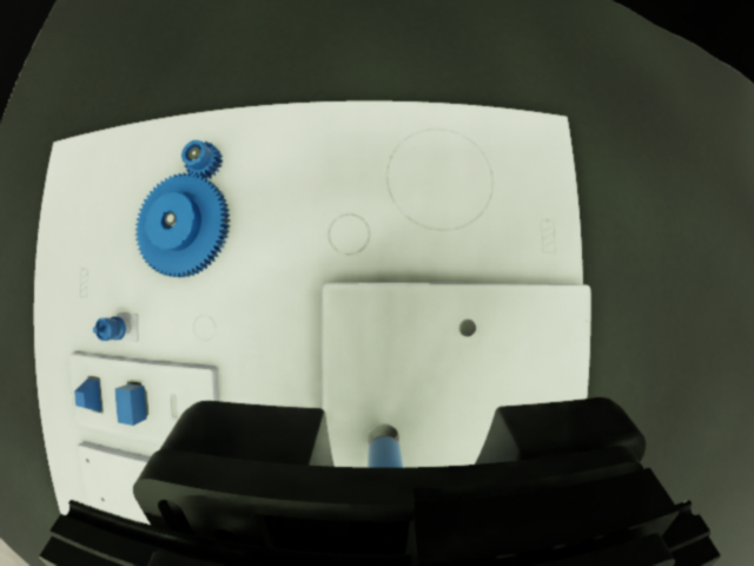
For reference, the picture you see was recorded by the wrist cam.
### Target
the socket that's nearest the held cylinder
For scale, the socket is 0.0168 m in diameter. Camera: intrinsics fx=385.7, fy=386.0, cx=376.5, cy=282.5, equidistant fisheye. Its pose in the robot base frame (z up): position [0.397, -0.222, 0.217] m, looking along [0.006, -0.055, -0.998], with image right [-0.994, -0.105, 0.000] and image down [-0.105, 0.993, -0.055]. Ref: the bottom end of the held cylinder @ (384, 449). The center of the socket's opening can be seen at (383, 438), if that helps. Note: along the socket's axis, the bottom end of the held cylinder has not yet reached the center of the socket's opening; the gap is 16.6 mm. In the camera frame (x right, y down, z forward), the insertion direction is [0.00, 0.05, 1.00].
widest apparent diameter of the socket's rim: 32 px
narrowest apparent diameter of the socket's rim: 29 px
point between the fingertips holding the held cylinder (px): (384, 480)
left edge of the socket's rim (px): (367, 439)
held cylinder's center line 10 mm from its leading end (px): (384, 459)
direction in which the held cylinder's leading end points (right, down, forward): [0.00, -0.06, 1.00]
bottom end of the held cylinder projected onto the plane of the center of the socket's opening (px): (383, 438)
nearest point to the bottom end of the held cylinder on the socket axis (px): (383, 449)
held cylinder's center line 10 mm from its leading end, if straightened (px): (384, 457)
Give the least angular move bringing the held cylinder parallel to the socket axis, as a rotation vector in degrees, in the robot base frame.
[7, 1, 0]
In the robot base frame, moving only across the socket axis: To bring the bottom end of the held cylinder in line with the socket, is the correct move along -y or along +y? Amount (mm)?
0.2 mm +y
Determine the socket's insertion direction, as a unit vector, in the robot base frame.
[0.00, 0.00, -1.00]
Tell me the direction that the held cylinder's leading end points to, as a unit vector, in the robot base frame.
[0.01, -0.11, -0.99]
